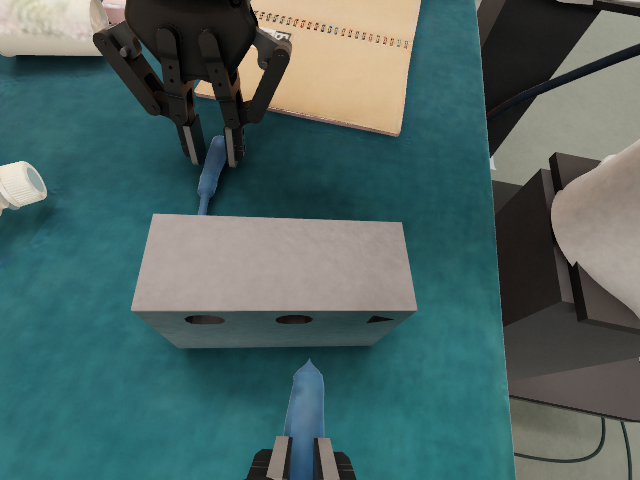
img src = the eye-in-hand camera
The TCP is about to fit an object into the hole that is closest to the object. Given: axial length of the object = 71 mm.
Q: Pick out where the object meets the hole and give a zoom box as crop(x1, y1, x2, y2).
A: crop(220, 240, 460, 480)
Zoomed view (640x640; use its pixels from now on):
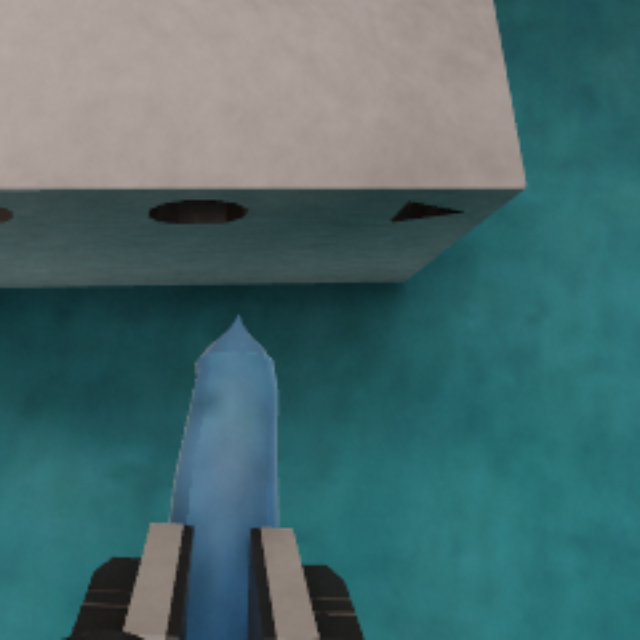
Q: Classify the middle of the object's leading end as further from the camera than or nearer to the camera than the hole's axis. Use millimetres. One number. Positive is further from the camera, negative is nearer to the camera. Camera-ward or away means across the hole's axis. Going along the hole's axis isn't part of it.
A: 0.5
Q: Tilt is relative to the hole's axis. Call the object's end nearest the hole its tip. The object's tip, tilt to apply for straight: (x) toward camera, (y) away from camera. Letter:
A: x
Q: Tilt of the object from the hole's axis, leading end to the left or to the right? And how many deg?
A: 6 degrees right
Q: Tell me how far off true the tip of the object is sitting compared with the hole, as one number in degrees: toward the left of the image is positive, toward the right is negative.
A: -6°
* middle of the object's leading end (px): (238, 313)
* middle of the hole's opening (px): (198, 213)
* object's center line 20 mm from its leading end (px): (229, 433)
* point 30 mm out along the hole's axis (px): (198, 384)
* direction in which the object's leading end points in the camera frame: [0.06, -0.80, 0.60]
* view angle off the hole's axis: 75 degrees
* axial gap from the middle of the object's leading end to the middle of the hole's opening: 18.3 mm
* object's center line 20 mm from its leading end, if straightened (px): (241, 436)
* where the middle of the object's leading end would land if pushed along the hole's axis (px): (236, 212)
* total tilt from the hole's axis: 10 degrees
